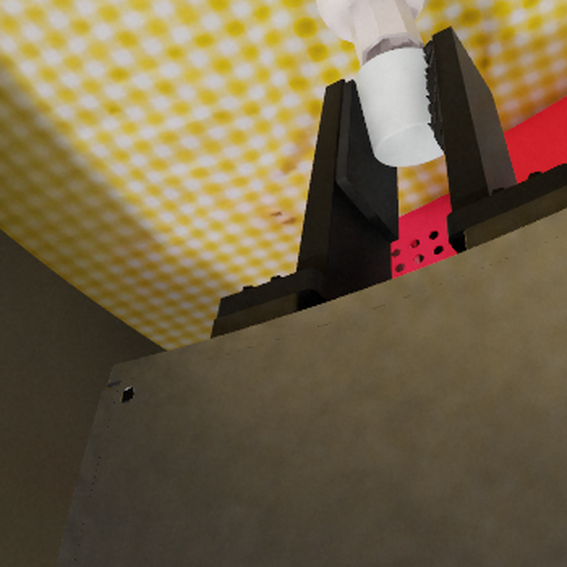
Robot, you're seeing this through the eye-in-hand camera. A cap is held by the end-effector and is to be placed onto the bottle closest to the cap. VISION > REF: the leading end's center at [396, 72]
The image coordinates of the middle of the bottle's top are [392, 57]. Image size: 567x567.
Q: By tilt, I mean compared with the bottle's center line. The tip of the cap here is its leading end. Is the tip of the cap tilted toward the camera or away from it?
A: toward
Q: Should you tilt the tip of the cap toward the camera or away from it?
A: away
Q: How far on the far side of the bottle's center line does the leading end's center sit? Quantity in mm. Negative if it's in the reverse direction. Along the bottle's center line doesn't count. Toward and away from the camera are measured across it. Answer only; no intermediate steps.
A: 2
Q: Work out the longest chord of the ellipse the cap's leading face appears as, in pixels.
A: 85
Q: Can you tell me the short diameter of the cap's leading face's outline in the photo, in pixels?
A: 45
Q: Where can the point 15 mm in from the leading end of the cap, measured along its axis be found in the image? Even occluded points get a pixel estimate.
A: [409, 114]
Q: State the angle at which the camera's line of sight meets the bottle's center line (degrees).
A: 44
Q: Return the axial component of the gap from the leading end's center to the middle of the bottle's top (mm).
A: 4
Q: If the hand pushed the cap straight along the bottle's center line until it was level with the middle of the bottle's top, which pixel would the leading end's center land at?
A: [393, 63]
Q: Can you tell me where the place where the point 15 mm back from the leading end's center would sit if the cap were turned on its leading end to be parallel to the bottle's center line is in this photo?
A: [409, 107]
